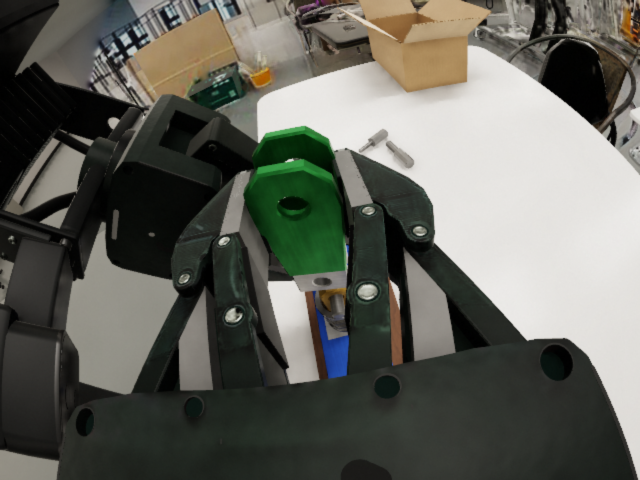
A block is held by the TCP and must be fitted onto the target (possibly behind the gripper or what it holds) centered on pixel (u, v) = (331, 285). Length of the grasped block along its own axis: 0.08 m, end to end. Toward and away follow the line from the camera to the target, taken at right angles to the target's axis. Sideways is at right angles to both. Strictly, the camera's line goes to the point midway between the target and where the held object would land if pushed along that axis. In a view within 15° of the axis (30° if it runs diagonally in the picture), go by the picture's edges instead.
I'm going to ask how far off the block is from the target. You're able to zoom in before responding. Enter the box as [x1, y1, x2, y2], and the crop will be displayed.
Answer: [280, 190, 380, 290]
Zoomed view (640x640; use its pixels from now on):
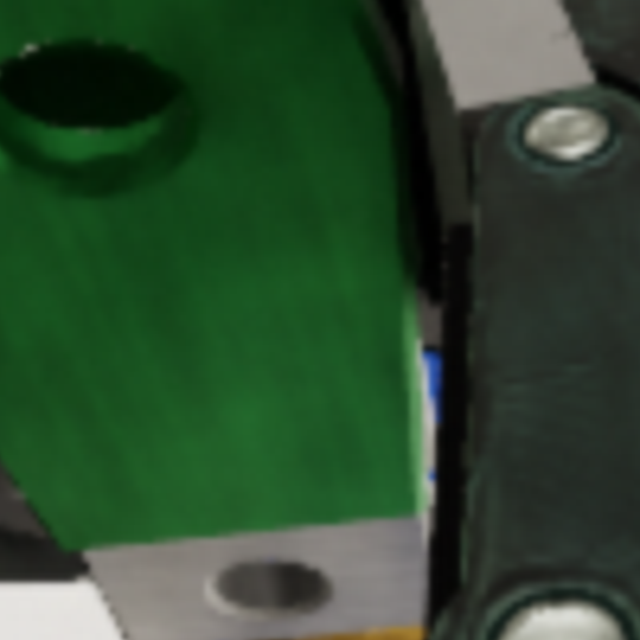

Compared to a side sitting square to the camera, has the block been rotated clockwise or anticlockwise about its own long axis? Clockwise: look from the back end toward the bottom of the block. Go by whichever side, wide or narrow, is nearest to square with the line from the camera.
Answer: clockwise

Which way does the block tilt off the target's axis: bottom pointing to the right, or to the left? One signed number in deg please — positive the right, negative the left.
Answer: -5.0

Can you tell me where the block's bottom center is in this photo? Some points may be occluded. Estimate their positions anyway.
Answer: [285, 536]

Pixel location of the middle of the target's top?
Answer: [329, 612]

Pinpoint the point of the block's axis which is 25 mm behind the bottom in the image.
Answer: [227, 364]

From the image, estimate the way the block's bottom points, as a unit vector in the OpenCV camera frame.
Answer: [0.18, 0.58, 0.79]

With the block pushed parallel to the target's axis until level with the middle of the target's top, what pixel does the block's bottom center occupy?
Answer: [325, 611]

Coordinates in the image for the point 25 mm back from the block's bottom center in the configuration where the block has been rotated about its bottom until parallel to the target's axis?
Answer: [198, 376]
